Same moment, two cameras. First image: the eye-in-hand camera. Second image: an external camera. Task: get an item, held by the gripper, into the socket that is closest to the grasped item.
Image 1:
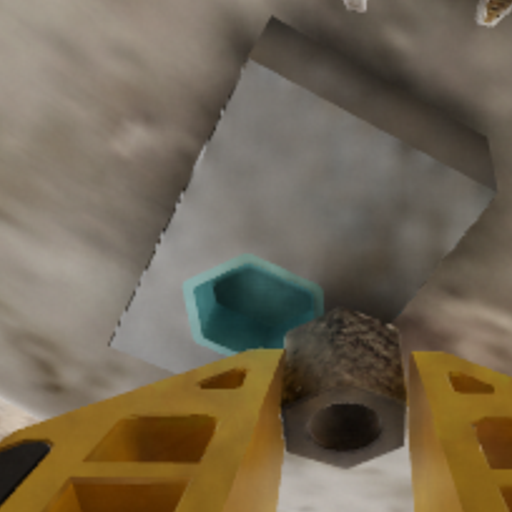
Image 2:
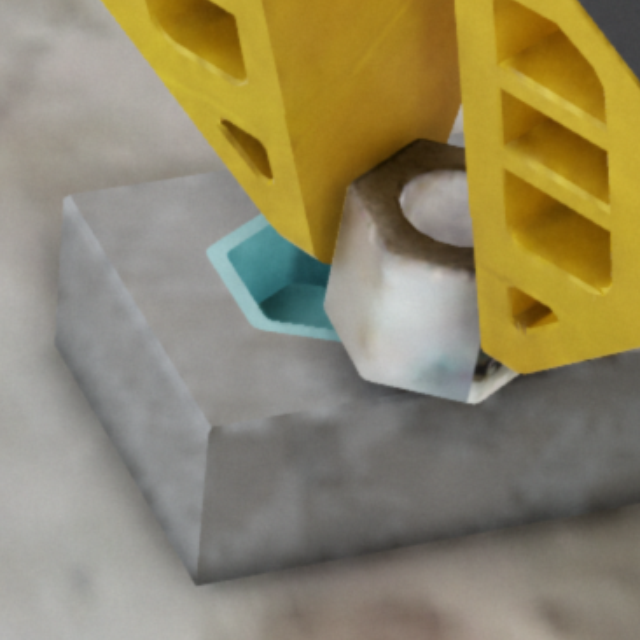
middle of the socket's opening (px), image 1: (255, 315)
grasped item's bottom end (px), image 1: (342, 353)
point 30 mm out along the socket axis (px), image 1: (205, 488)
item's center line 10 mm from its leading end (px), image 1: (344, 405)
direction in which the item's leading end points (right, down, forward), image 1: [-0.06, -0.57, 0.82]
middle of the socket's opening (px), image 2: (341, 270)
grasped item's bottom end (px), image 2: (433, 330)
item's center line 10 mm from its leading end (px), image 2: (452, 242)
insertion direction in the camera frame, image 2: [-0.09, 0.84, 0.53]
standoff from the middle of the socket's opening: 2.9 mm
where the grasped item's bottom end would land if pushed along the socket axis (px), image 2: (430, 356)
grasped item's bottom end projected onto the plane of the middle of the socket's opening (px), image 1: (344, 340)
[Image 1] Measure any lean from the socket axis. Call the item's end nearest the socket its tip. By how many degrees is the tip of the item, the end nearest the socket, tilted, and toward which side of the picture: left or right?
6° to the left
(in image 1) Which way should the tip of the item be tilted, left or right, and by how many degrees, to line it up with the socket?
Right, 6 degrees
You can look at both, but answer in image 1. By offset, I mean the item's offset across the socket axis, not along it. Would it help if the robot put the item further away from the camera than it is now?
No
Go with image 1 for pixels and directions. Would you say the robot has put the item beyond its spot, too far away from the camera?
Yes
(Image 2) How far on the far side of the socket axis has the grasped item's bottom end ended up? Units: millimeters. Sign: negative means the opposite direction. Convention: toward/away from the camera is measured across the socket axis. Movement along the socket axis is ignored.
-11.8
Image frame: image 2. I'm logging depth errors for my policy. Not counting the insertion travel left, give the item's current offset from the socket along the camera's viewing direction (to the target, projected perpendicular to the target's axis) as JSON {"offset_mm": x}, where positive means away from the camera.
{"offset_mm": -11.8}
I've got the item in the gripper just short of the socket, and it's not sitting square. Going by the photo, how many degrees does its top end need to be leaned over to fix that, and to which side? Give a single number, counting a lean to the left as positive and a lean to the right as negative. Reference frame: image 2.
5°
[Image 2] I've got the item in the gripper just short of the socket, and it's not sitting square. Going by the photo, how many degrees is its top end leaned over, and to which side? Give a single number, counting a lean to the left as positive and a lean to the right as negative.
-5°
